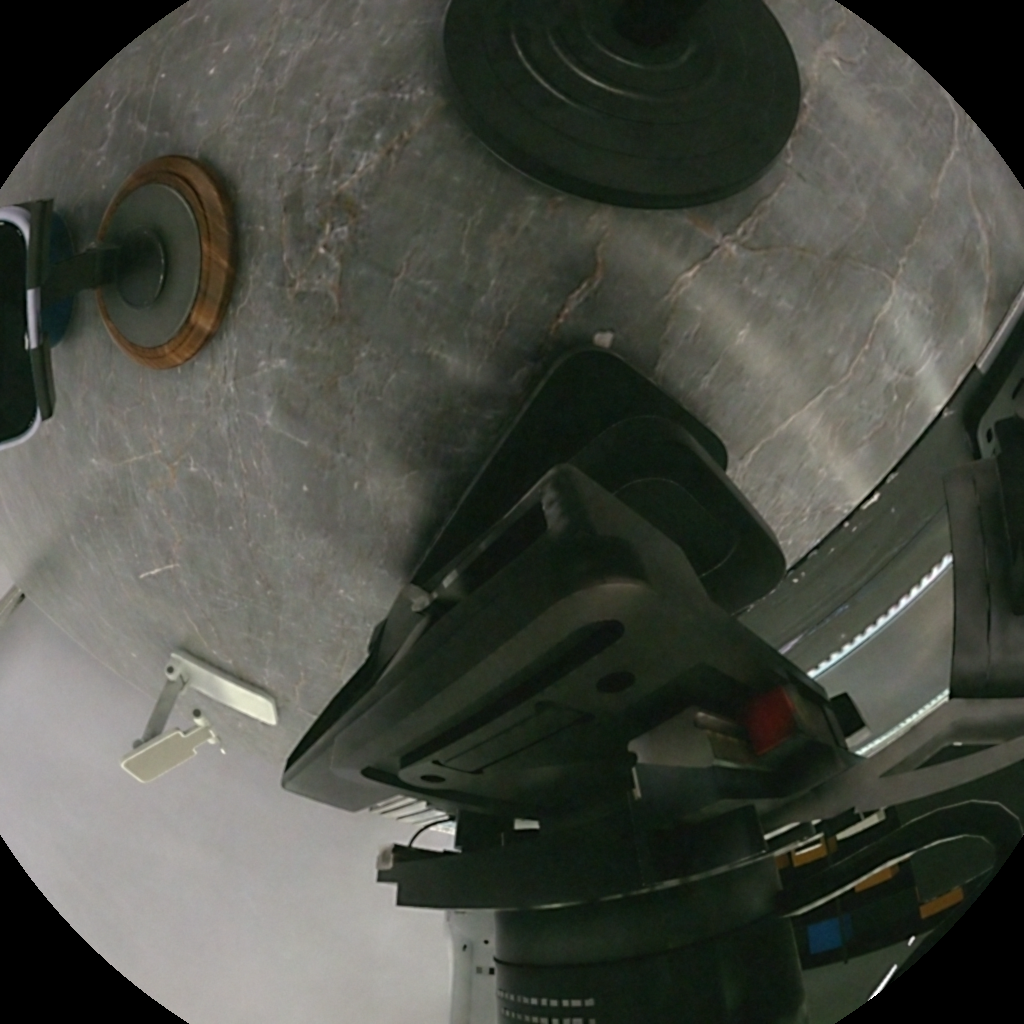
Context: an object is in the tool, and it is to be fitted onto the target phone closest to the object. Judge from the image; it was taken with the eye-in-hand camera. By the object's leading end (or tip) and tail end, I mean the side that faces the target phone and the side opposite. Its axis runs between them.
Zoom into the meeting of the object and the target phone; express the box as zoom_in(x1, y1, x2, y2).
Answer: zoom_in(230, 210, 820, 800)
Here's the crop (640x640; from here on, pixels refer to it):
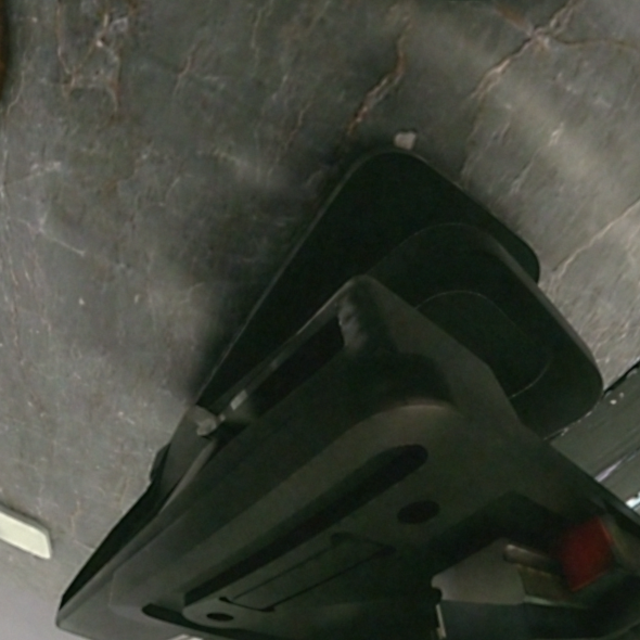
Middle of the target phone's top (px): [342, 370]
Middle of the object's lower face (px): [341, 431]
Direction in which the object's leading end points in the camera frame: [0.09, -0.68, 0.72]
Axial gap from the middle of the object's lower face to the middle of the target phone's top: 29.0 mm
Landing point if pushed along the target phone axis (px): [340, 372]
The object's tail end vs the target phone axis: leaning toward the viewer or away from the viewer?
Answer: Away
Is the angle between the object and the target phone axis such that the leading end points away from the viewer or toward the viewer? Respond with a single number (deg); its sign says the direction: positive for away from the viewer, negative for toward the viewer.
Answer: -8
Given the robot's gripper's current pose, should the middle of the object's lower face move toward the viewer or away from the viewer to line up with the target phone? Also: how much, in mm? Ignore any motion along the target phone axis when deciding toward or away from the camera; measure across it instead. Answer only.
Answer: 0.6 mm toward
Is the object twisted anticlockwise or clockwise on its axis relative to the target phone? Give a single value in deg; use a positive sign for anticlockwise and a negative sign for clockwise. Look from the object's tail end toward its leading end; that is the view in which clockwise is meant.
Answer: -7
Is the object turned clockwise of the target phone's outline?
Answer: Yes.
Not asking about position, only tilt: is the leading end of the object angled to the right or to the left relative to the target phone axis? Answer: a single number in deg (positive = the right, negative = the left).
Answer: 3
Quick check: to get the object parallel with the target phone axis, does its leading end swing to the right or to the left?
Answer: Left
